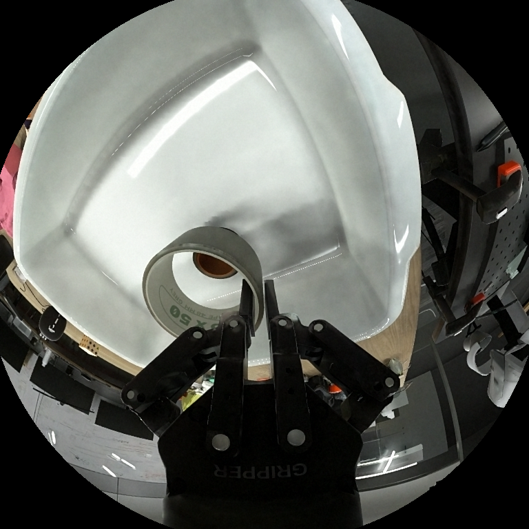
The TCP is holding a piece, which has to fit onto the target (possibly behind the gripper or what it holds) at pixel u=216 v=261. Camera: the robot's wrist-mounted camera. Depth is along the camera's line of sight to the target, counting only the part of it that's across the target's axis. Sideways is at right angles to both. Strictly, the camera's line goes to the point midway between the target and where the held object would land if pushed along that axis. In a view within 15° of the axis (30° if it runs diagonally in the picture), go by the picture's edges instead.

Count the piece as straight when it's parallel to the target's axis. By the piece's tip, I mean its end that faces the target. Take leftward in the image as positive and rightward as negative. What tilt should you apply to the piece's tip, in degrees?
4°
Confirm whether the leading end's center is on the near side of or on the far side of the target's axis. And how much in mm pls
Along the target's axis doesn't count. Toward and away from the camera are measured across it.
Far side, 1 mm
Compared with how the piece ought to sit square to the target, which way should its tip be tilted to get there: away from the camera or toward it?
Toward it
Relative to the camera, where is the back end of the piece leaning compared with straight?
Toward the camera
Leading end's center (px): [212, 274]
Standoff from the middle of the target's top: 16 mm
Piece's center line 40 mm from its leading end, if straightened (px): [202, 311]
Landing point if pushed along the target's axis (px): [216, 262]
